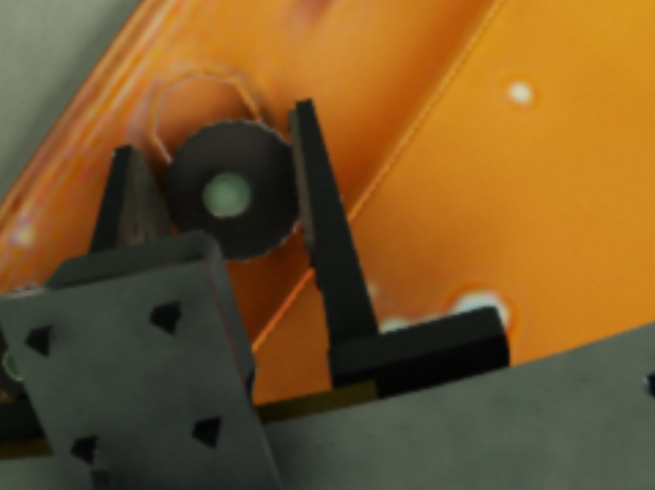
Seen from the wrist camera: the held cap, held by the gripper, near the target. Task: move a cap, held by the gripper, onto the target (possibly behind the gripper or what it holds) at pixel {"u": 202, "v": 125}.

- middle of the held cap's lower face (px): (238, 188)
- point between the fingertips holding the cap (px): (227, 167)
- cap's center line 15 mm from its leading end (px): (228, 194)
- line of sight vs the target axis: 7.3 degrees
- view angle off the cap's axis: 10.2 degrees
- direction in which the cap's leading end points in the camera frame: [0.10, 0.07, 0.99]

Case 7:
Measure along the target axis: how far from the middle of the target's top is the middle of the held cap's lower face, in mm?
Unclear from nearly end-on: roughly 0 to 6 mm. A side view would help.
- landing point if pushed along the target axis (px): (239, 188)

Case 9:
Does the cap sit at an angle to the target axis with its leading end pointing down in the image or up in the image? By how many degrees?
1.9 degrees up

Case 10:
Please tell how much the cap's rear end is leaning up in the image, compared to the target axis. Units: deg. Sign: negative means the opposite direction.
-1.9

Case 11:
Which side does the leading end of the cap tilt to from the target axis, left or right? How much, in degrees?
4.3 degrees right

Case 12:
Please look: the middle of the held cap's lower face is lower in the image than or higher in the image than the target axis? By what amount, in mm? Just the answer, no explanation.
16 mm lower
